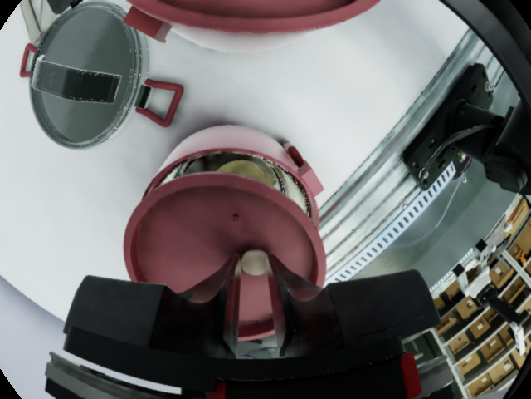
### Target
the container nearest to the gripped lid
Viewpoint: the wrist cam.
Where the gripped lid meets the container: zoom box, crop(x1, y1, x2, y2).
crop(80, 109, 370, 399)
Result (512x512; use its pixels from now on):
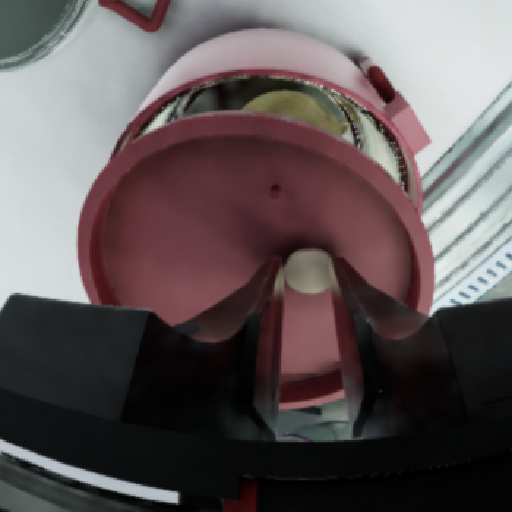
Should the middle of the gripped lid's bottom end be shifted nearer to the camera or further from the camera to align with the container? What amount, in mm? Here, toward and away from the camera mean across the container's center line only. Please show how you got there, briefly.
Leading end at x=251, y=280, container at x=262, y=231
Gap along the axis ≈ 18.8 mm
Pushed straight in, it lands at x=252, y=250
Its miss has a component of 18.9 px further from the camera
Scale that way ≈ 1.64 px/mm
Offset = 18.9 / 1.64 = 11.5 mm
Answer: nearer, 11.5 mm
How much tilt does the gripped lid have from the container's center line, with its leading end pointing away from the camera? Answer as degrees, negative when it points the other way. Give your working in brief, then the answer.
Leading end at x=251, y=280
10 mm back along its center line: x=248, y=295
If it were straight, that would be at x=250, y=299
The difference has a component of 3.0 px nearer to the camera
At about 1.54 px/mm, that's 3.0 / 1.54 = 1.9 mm
Its tail end leans asin(1.9 / 10) = 11° that way, so its leading end points further from the camera
Answer: 11
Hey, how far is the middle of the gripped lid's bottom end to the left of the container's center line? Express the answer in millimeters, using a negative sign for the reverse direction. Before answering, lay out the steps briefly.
Leading end at x=251, y=280, container at x=262, y=231
Gap along the axis ≈ 18.8 mm
Pushed straight in, it lands at x=252, y=250
Its miss has a component of 9.8 px to the left
Scale that way ≈ 2.24 px/mm
Offset = 9.8 / 2.24 = 4.4 mm
Answer: 4.4
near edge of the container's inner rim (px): x=271, y=75
